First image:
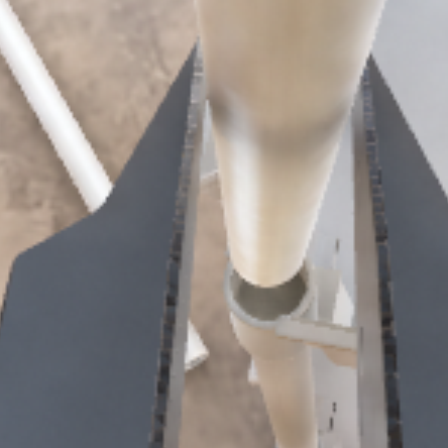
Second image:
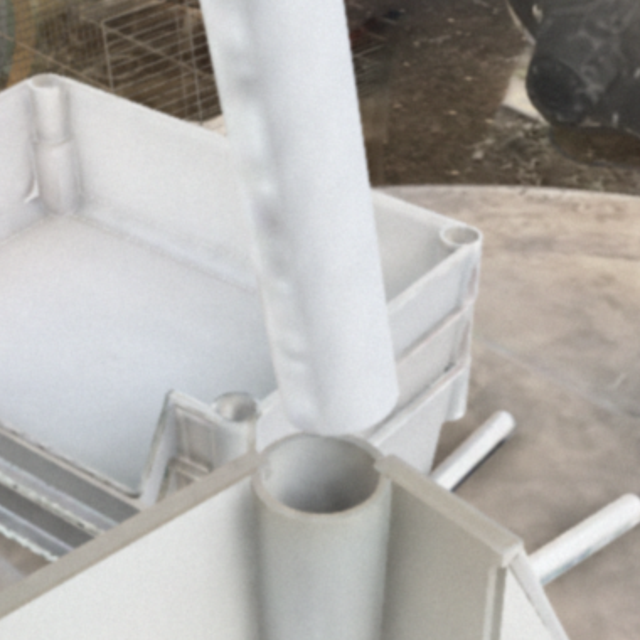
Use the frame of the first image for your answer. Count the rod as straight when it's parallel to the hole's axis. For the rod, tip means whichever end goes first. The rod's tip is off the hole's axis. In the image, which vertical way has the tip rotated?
Up

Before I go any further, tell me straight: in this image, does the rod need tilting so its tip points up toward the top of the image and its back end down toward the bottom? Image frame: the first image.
No

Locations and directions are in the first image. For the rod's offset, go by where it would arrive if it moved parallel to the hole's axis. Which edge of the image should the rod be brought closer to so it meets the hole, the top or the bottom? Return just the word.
bottom

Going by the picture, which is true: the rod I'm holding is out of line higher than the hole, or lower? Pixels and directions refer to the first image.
higher

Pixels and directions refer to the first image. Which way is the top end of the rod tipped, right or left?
It's tipped right.

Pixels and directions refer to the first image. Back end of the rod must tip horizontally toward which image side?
Left
